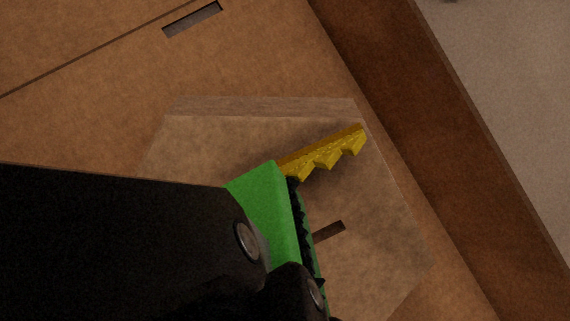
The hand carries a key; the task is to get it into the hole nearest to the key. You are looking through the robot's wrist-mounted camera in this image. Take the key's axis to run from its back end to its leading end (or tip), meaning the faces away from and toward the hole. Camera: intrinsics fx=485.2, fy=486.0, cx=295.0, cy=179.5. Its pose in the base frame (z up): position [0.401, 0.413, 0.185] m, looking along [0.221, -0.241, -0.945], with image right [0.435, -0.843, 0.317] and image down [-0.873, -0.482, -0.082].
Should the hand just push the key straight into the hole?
No. Swing the key's back end 10° closer to the camera, pivoting on its leading end. Shift the key 31 mm farther from the camera. Then guide it straight in.
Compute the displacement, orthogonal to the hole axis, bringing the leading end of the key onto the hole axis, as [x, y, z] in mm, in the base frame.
[-23.0, -14.5, -15.4]
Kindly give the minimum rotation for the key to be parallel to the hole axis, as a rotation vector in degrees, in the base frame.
[-4, 9, -3]
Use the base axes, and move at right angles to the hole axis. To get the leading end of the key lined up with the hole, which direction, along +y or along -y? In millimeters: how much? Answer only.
-y, 14 mm
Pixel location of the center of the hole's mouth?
(264, 262)
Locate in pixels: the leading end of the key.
(271, 168)
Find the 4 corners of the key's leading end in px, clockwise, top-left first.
(185, 202), (360, 121), (365, 130), (191, 210)
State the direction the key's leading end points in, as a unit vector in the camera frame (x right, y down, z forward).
[-0.02, -0.57, 0.82]
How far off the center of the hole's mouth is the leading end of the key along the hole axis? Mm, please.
4 mm
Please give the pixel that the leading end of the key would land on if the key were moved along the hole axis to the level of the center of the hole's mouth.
(271, 161)
